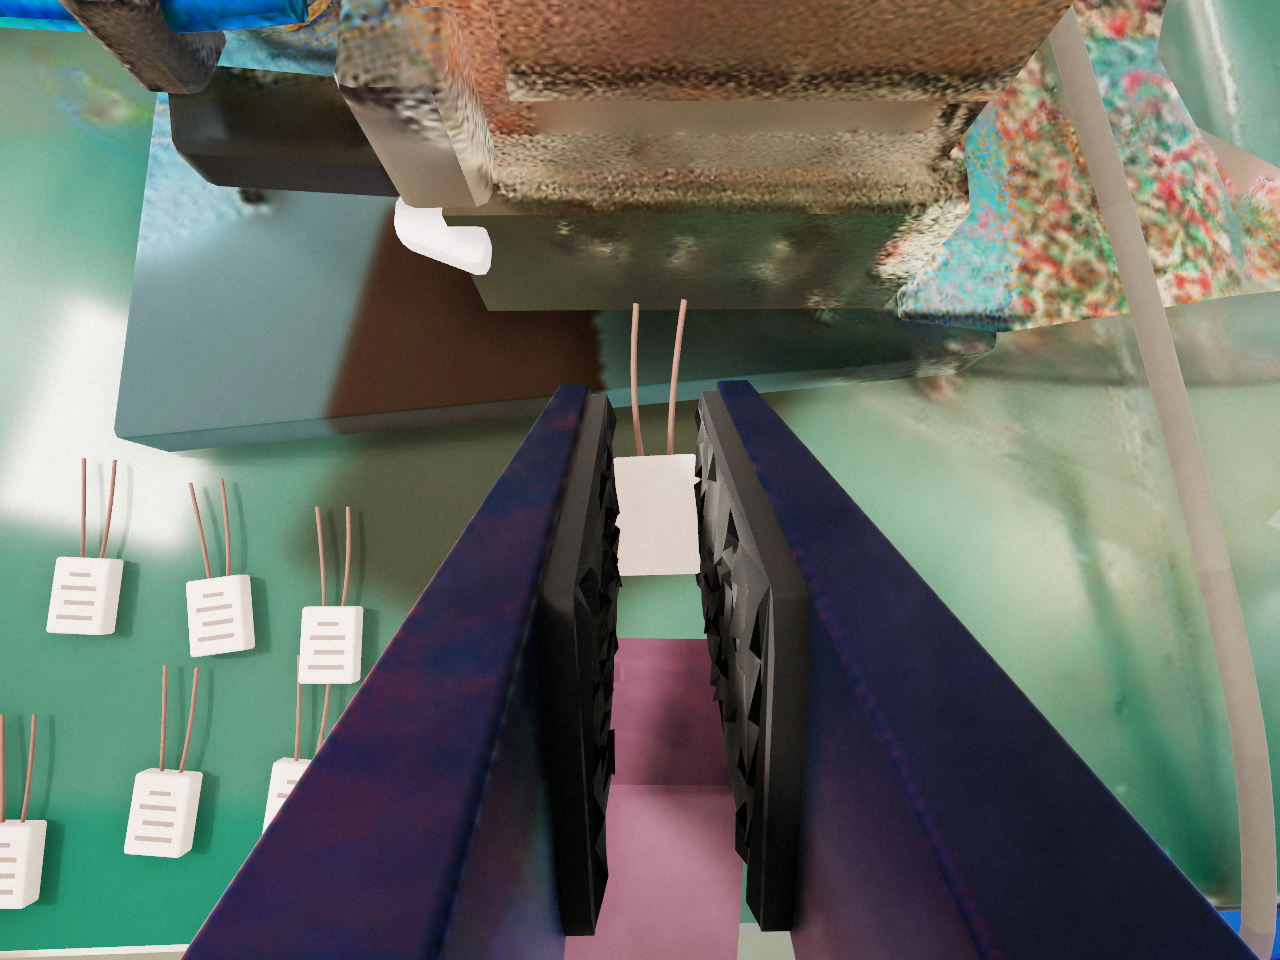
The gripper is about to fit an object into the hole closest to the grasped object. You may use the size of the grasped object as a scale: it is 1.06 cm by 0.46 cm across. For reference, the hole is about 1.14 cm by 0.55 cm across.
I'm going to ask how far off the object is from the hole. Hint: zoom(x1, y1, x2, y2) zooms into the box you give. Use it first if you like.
zoom(360, 250, 1020, 910)
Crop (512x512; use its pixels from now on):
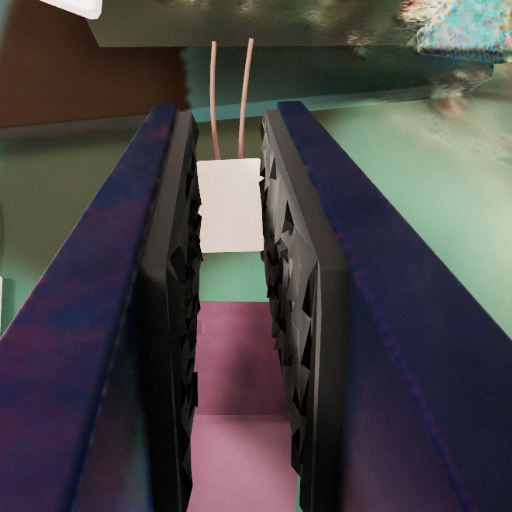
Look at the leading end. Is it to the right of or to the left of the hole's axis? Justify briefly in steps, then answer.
Leading end at (232, 251), hole at (171, 327)
Gap along the axis ≈ 14.9 mm
Pushed straight in, it lands at (229, 336)
Its miss has a component of 58.5 px to the right
Scale that way ≈ 5.96 px/mm
Offset = 58.5 / 5.96 = 9.8 mm
So: right
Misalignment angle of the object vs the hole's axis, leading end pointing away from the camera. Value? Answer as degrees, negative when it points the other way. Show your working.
If it were straight, the object would be seen about 69° from end-on
It's seen about 88° from end-on
Its rear end leans 88 - 69 = 19° further from the camera, so its leading end points nearer to the camera
So: -19
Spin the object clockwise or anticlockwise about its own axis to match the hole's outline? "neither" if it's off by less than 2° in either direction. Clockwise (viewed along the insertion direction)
anticlockwise
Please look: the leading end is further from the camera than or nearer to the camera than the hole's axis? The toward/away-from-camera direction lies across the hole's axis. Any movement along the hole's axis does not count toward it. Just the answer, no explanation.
nearer
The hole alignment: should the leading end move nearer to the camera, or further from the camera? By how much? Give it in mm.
further, 2.9 mm
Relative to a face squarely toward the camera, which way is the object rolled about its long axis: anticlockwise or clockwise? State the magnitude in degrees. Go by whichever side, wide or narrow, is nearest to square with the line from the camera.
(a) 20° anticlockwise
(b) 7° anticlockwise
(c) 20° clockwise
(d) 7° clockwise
d
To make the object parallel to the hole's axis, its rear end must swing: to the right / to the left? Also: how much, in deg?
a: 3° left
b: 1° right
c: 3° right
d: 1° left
c
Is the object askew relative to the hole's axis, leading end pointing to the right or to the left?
right
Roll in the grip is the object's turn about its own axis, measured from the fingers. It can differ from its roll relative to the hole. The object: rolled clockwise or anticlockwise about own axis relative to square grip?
clockwise
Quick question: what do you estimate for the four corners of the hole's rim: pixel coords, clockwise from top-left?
(139, 319), (205, 320), (205, 335), (136, 334)
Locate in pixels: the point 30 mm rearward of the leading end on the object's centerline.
(226, 67)
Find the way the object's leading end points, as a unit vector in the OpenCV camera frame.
[0.03, 1.00, -0.08]
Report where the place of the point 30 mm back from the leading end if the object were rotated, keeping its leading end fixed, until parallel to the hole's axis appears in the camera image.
(238, 60)
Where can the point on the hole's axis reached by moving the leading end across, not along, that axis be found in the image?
(171, 244)
